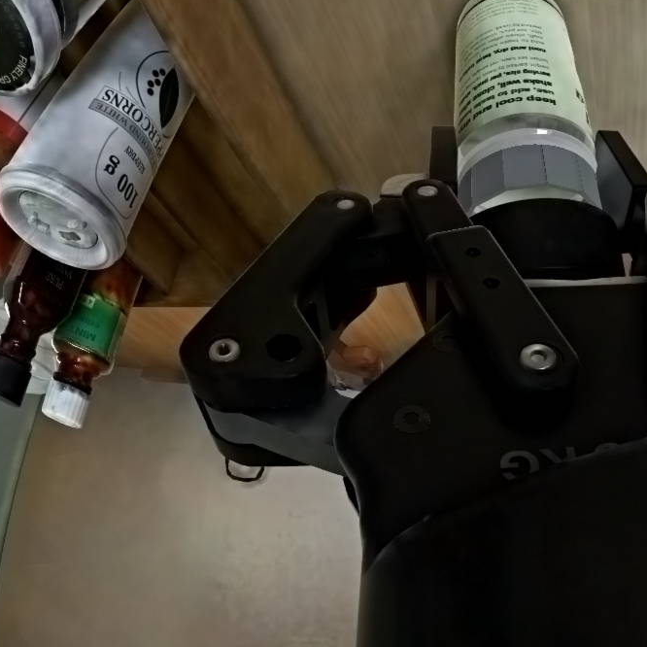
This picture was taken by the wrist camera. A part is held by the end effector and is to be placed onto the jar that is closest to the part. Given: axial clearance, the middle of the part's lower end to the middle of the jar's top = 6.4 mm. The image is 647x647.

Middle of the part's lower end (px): x=532, y=245
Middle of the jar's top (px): x=531, y=230
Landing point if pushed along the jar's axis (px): x=530, y=227
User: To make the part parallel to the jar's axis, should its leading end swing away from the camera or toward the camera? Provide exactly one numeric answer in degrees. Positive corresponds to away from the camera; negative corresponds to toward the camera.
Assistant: +6
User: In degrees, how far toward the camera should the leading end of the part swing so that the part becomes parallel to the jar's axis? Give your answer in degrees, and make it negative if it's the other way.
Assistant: -6
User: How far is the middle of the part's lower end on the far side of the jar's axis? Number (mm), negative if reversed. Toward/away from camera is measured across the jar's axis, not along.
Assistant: -2.0
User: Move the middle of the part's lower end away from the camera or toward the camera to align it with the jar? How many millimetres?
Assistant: 2.0 mm away
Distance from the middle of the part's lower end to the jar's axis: 2.0 mm
